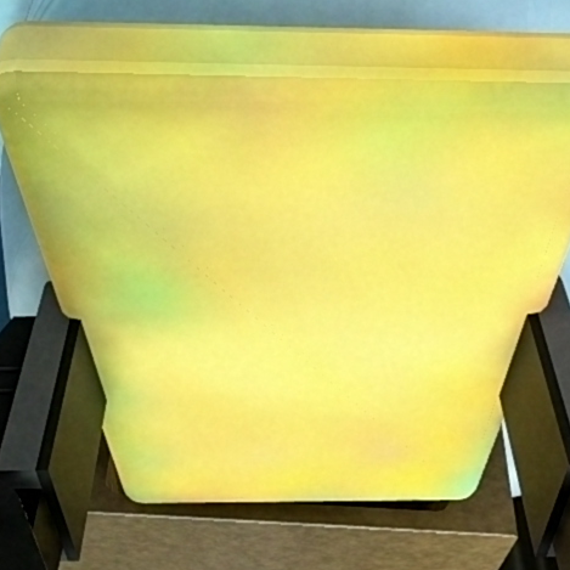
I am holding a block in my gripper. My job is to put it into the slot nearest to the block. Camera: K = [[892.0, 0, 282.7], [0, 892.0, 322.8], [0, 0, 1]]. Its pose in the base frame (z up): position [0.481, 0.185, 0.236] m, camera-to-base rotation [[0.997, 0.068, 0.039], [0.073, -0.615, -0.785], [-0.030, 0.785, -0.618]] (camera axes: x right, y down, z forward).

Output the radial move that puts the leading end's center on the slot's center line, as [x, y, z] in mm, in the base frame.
[-3.9, -0.1, -3.8]
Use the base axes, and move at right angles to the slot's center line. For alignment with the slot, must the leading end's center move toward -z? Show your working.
Move to the right ≈ -4.2 mm, along [1.00, 0.01, 0.09]
Move away from the viewer ≈ 3.4 mm, along [0.09, 0.00, -1.00]
z: -4.2 × 0.09 + 3.4 × -1.0 = -3.8 mm
=> yes
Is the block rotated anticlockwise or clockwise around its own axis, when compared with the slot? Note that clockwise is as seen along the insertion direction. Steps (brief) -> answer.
Across its leading end, its midline runs from [132, 480] to [465, 478]
Matched to the slot, that would run from [133, 474] to [466, 484]
So it's rolled about 2° anticlockwise
=> anticlockwise
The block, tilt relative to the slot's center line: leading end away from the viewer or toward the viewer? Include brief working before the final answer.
If it were straight, the block would be seen about 28° from end-on
It's seen about 27° from end-on
Its tail end leans 28 - 27 = 1° toward the viewer, so its leading end points away from the viewer
=> away
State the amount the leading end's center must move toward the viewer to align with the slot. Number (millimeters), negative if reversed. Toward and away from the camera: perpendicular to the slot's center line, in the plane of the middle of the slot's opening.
-3.4
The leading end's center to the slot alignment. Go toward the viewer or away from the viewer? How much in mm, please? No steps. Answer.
away, 3.4 mm
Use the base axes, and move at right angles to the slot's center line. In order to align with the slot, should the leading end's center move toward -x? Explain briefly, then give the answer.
Move to the right ≈ -4.2 mm, along [1.00, 0.01, 0.09]
Move away from the viewer ≈ 3.4 mm, along [0.09, 0.00, -1.00]
x: -4.2 × 1.0 + 3.4 × 0.09 = -3.9 mm
=> yes
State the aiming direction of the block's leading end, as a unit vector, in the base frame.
[0.07, -1.00, -0.03]
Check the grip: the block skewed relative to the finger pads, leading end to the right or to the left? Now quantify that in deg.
left, 1°
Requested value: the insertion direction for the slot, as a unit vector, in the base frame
[0.01, -1.00, 0.00]
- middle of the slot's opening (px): [279, 473]
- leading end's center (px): [299, 479]
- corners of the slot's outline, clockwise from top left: [113, 436], [446, 455], [451, 512], [103, 492]
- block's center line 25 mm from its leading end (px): [300, 417]
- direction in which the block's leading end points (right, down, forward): [0.00, 0.60, 0.80]
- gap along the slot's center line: 4.9 mm
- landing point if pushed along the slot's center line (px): [297, 490]
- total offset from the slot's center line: 5.4 mm
